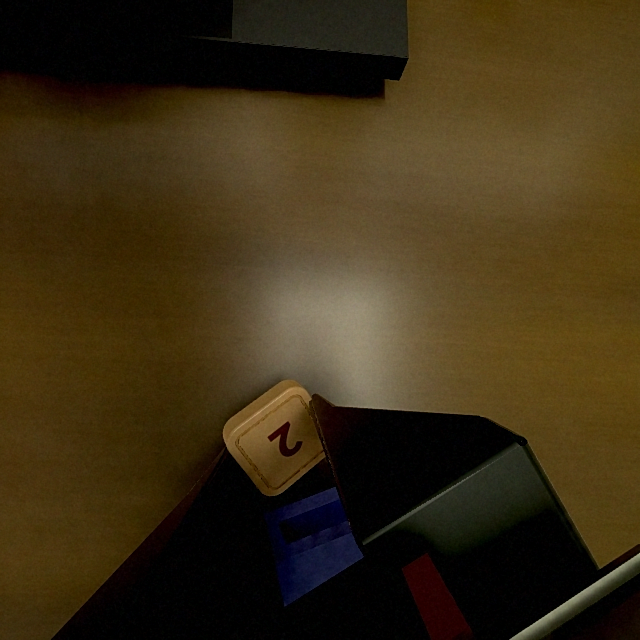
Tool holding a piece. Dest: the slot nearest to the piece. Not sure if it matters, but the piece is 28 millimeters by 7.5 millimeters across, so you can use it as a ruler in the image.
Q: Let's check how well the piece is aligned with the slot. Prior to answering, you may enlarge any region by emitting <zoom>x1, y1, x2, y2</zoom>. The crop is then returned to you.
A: <zoom>220, 340, 460, 580</zoom>
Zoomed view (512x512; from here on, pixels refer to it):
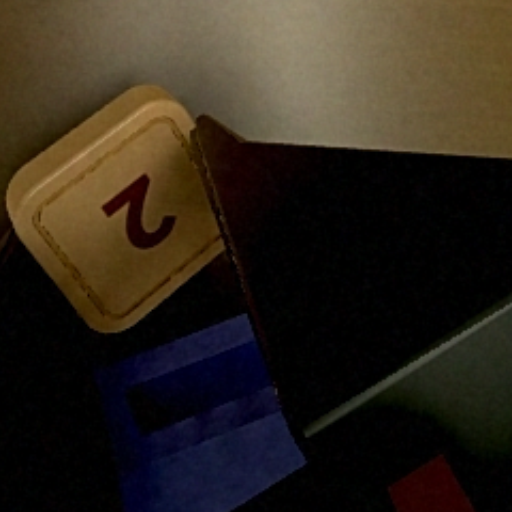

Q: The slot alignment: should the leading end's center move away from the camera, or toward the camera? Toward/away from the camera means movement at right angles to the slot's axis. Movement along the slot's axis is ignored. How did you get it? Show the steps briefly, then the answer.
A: Leading end at x=175, y=271, slot at x=222, y=377
Gap along the axis ≈ 13.9 mm
Pushed straight in, it lands at x=197, y=341
Its miss has a component of 42.4 px away from the camera
Scale that way ≈ 5.11 px/mm
Offset = 42.4 / 5.11 = 8.3 mm
So: Toward

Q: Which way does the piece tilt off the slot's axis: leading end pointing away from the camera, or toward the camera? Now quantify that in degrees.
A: 1° away

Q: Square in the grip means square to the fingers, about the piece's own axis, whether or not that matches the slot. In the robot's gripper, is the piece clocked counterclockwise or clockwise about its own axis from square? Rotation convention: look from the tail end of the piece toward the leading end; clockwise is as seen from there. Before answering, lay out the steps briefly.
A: Across its leading end, its midline runs from x=109, y=326 to x=238, y=219
Square in the fingers, that would run from x=105, y=313 to x=244, y=229
So it's rolled about 13° counterclockwise
So: Counterclockwise

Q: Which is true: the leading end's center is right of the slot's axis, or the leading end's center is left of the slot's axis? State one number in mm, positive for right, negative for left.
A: -1.9

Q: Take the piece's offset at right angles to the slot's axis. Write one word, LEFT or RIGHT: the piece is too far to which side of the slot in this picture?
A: LEFT

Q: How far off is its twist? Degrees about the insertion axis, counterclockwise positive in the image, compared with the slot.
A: +13

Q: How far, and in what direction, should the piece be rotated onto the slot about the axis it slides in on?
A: 13 degrees clockwise

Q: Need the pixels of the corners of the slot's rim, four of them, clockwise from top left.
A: x=123, y=390, x=304, y=320, x=325, y=363, x=130, y=440

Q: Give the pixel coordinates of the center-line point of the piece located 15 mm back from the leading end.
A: x=127, y=202

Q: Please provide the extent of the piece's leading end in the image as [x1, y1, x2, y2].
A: [101, 208, 249, 342]

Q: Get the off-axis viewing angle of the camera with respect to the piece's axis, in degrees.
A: 52

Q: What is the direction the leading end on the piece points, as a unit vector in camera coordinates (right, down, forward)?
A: [0.45, 0.82, 0.35]

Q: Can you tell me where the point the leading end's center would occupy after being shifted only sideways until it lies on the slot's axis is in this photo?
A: x=199, y=303
